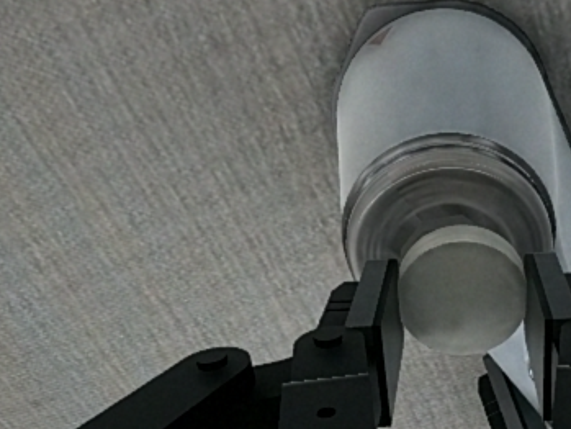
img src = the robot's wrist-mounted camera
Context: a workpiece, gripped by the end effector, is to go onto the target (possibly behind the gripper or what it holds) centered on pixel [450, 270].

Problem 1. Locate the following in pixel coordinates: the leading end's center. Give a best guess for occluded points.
(461, 284)
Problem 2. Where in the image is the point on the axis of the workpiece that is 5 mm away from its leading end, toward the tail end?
(462, 294)
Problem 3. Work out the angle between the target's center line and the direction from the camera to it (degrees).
31 degrees
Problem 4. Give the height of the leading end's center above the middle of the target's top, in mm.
7 mm
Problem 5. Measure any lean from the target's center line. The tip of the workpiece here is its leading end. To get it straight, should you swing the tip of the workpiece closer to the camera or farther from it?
closer
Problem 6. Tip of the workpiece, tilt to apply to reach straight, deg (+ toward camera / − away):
3°
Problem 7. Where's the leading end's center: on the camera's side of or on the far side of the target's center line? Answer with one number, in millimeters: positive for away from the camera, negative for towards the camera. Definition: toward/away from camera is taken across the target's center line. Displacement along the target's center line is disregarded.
0
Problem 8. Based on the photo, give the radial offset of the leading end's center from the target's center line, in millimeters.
3 mm
